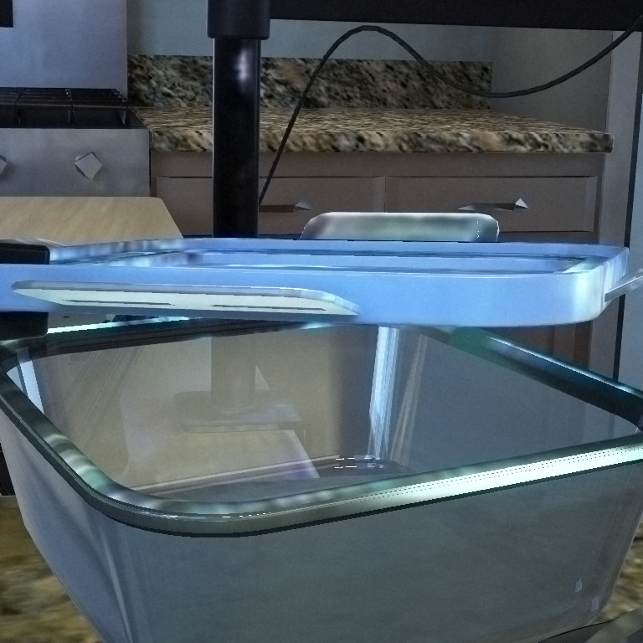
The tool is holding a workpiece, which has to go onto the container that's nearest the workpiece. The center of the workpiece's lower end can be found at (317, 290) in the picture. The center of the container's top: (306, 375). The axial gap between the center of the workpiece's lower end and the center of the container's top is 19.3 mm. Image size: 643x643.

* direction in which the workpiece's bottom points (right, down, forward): [0.00, 0.99, 0.11]
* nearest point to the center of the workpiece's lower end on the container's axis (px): (307, 308)
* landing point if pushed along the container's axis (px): (315, 352)
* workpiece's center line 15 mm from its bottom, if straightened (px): (318, 240)
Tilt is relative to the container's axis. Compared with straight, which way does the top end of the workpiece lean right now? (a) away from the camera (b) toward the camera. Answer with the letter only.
a
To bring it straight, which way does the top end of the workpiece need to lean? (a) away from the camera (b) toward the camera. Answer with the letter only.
b
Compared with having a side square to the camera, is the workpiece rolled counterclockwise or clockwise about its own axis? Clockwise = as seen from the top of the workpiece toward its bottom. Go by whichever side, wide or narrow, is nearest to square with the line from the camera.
clockwise
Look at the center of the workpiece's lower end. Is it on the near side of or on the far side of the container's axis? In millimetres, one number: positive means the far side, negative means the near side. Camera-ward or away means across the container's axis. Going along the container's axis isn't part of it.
24.3
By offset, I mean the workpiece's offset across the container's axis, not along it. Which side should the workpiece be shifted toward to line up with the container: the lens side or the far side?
the lens side
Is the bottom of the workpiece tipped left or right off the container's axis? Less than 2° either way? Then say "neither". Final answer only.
neither
